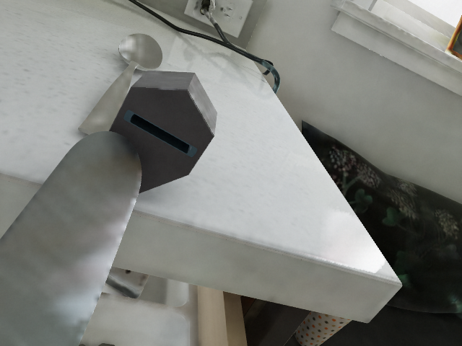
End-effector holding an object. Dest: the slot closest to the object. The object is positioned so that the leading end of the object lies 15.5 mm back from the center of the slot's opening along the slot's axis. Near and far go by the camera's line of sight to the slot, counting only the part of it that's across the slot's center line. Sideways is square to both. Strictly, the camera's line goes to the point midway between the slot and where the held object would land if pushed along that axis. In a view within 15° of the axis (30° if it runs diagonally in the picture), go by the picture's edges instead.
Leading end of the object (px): [124, 138]
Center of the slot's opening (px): [161, 134]
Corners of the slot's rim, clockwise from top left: [133, 113], [192, 146], [187, 154], [129, 121]
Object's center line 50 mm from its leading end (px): [66, 242]
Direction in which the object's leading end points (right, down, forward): [0.01, -0.56, 0.83]
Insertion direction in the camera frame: [0.00, -0.47, 0.88]
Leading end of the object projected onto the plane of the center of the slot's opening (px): [135, 122]
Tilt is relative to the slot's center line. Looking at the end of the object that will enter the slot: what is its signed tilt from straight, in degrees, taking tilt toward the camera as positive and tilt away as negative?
5°
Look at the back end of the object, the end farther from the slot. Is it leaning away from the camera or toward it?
Away
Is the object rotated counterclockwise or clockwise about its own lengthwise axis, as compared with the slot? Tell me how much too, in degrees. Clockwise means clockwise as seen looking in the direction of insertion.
Clockwise, 11 degrees
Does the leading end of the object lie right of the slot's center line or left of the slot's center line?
Left
